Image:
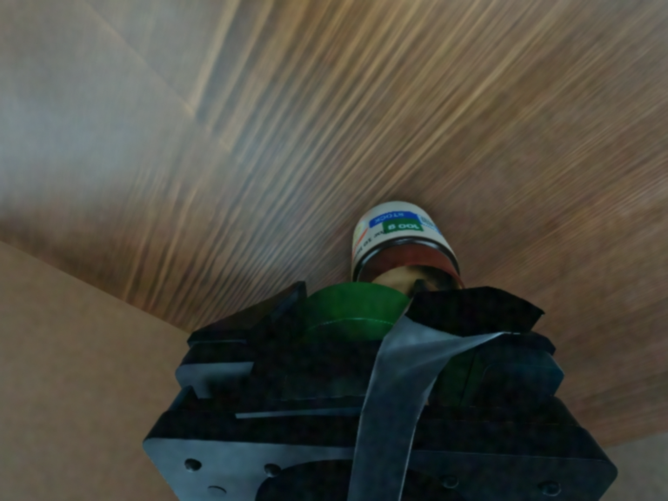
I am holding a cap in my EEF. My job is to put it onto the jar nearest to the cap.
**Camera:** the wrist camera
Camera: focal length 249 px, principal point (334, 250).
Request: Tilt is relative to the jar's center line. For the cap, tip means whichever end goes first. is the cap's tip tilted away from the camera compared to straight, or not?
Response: no

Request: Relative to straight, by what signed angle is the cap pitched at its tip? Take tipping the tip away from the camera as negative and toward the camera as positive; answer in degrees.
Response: +6.6°

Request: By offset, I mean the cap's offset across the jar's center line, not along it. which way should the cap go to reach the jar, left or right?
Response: right
